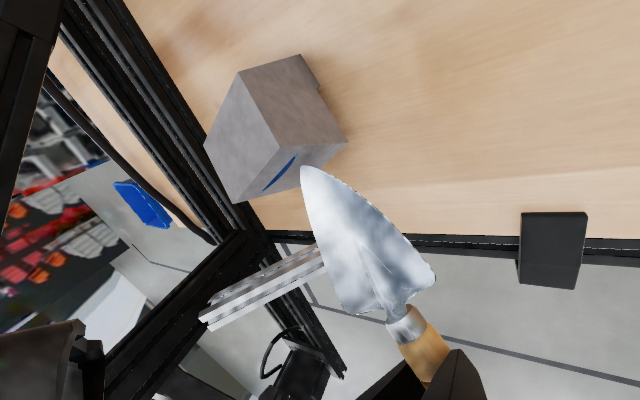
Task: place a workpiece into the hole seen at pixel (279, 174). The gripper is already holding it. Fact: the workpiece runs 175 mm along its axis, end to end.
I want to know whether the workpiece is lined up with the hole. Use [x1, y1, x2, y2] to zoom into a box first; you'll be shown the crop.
[210, 60, 550, 400]
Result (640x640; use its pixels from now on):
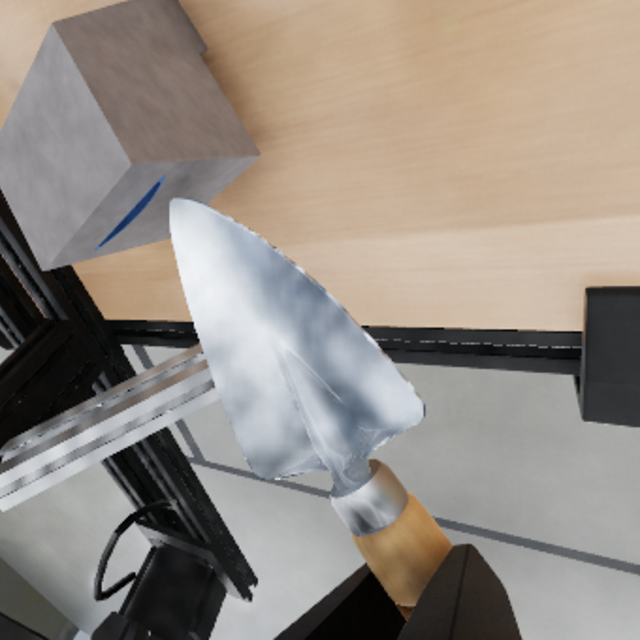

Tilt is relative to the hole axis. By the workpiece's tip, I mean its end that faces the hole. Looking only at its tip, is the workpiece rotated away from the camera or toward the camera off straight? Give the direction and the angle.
Away from the camera, 4°

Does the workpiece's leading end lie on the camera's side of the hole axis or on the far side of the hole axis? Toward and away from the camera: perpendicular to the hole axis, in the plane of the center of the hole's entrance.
Camera's side

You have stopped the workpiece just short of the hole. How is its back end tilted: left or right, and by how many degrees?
Right, 5°

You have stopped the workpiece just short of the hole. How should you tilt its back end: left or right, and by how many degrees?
Left, 5°

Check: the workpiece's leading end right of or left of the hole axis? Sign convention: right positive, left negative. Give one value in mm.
11.4

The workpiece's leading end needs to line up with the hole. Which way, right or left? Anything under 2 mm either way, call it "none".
Left

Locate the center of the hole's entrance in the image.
(131, 216)

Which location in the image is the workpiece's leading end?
(172, 199)

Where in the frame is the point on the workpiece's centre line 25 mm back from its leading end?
(226, 276)

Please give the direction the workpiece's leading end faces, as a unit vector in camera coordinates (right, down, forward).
[-0.56, -0.80, 0.23]

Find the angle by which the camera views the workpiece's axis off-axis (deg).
68

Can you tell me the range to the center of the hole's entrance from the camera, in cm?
12.2 cm

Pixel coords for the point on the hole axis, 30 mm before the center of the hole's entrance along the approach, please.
(185, 313)

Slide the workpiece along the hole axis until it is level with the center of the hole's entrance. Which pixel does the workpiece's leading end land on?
(166, 190)

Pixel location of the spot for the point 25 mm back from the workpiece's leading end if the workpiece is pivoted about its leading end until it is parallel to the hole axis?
(219, 282)
